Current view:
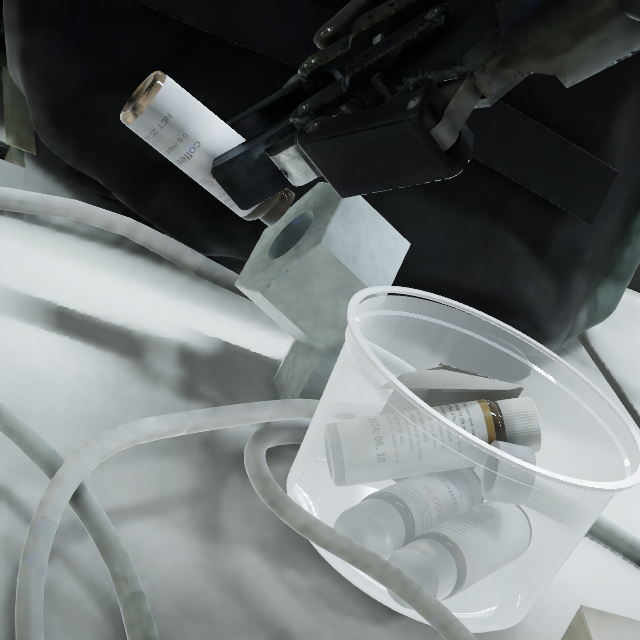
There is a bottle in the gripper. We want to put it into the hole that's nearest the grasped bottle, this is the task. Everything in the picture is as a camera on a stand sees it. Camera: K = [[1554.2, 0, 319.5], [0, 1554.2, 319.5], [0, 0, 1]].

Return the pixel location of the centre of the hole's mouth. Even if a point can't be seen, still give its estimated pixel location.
(290, 235)
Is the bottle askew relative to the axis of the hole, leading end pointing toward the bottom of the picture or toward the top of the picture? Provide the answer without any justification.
Up
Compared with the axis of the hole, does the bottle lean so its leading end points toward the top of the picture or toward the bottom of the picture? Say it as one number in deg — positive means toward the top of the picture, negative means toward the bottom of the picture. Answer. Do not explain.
+4
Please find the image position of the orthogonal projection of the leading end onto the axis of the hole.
(269, 215)
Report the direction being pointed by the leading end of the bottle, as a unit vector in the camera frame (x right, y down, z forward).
[0.74, 0.59, 0.33]
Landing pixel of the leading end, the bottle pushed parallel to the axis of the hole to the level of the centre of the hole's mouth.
(302, 229)
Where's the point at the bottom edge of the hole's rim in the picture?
(268, 258)
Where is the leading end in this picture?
(281, 209)
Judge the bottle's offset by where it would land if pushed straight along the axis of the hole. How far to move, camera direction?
6.0 mm away from the camera.
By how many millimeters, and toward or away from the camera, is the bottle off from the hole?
6.0 mm toward the camera.
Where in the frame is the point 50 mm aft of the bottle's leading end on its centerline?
(180, 127)
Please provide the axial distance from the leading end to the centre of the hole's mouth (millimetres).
11.8 mm
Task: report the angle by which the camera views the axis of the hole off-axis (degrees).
72°
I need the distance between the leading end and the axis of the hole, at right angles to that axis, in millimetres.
7.7 mm
